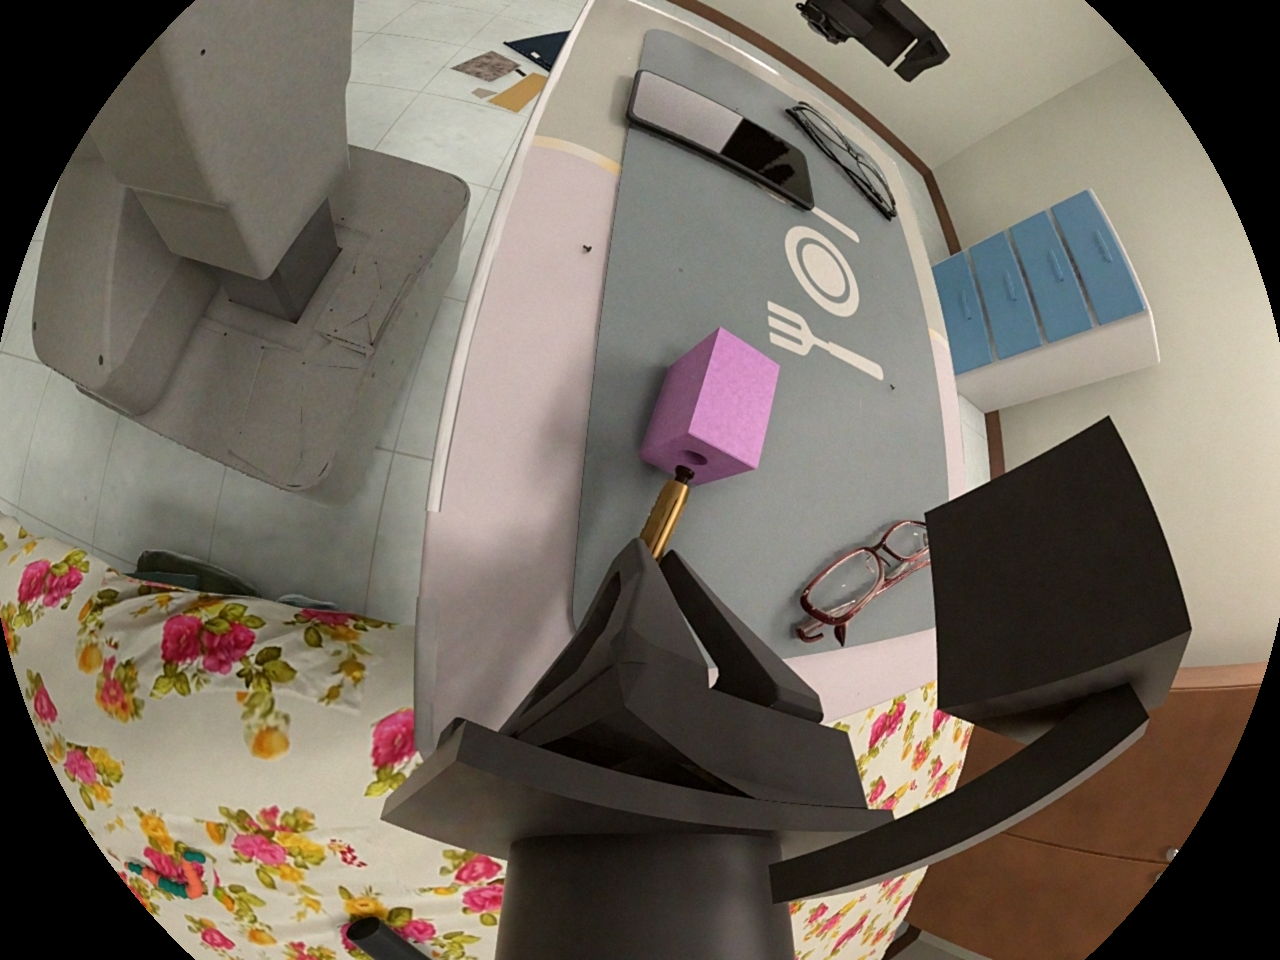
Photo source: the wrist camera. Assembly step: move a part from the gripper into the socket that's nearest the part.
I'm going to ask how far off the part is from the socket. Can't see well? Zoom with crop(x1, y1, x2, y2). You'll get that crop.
crop(600, 430, 770, 600)
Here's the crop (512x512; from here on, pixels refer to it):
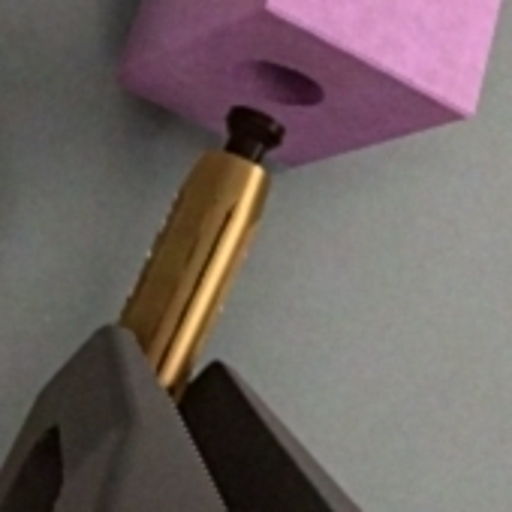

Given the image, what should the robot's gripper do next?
Tilt the part's rear end 6.8 degrees right, pivoting on its leading end. Move the part 0.8 mm right and 1.9 mm away from the camera. Then push it straight in.
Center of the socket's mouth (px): [276, 83]
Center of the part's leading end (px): [258, 120]
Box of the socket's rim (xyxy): [227, 59, 324, 106]
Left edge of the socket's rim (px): [227, 68]
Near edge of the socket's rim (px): [282, 64]
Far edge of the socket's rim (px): [270, 101]
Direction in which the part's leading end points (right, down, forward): [0.42, -0.86, 0.29]
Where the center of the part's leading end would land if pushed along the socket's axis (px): [271, 76]
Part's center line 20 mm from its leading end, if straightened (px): [211, 270]
